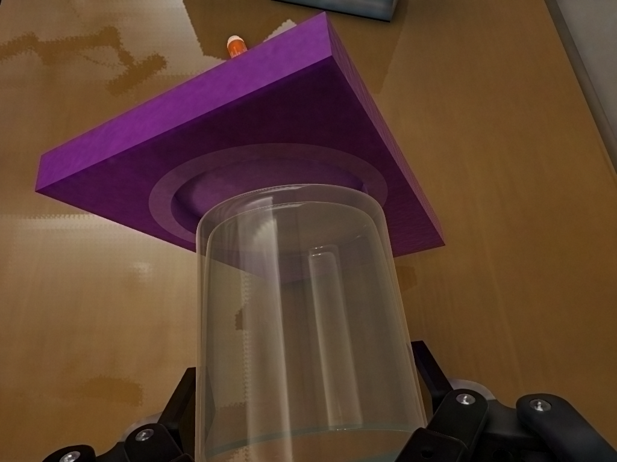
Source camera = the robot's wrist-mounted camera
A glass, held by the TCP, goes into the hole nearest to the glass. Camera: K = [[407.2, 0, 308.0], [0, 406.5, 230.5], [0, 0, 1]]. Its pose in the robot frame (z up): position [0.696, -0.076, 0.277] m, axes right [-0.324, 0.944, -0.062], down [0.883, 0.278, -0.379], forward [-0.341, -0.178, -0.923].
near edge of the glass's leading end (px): [290, 180]

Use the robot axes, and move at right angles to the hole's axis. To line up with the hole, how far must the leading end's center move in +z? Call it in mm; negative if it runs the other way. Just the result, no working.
+1
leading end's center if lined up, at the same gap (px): [272, 220]
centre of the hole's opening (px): [272, 211]

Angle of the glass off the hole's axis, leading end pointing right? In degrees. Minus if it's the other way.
-1

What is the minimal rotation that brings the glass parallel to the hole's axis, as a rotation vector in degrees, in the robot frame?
[1, -3, 0]

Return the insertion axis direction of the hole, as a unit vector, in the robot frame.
[-0.91, -0.42, 0.00]

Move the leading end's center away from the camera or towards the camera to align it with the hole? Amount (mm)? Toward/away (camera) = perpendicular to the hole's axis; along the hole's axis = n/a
0 mm
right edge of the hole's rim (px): [367, 203]

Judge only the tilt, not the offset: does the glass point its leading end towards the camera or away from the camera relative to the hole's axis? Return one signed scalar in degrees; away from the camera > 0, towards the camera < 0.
-3
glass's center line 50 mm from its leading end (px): [302, 339]
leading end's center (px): [290, 219]
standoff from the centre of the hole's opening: 5 mm
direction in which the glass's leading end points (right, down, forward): [-0.11, -0.94, 0.33]

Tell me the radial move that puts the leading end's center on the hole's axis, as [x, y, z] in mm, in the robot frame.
[3.1, -6.9, 1.0]
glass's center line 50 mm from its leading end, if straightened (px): [301, 338]
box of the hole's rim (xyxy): [170, 157, 368, 245]
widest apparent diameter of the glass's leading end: 176 px
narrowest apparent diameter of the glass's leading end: 64 px
